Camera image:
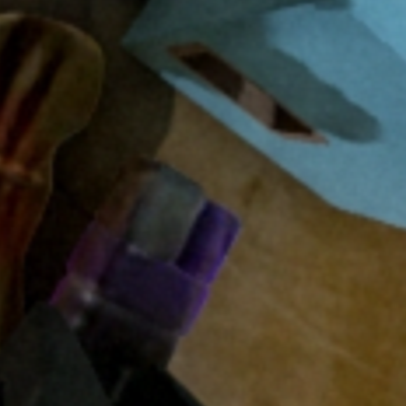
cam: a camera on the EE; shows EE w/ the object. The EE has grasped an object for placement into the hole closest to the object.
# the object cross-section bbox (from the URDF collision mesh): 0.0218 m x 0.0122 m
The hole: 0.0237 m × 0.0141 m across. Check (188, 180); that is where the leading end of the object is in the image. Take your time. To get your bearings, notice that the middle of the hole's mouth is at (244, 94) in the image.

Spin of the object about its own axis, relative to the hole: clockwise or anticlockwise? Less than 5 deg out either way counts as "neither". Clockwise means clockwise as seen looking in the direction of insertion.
clockwise
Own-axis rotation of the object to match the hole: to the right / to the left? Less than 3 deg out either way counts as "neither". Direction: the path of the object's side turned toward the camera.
left
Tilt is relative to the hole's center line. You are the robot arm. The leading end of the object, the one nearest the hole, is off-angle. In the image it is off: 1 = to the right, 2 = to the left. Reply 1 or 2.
2
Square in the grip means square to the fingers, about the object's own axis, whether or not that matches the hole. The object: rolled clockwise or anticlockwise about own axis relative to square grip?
clockwise
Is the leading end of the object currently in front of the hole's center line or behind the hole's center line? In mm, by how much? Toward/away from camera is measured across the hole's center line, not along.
Can't tell exactly from this view: somewhere between 1.0 mm behind and 11.0 mm behind. I'd look again from closer, or from another side.
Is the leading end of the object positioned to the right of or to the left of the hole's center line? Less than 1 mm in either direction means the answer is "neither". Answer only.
neither
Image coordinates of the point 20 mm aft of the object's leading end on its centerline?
(133, 284)
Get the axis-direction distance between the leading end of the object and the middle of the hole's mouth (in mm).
17.2 mm
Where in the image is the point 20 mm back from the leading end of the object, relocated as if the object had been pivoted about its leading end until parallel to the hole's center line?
(125, 279)
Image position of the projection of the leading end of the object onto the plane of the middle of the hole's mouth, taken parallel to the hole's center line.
(240, 99)
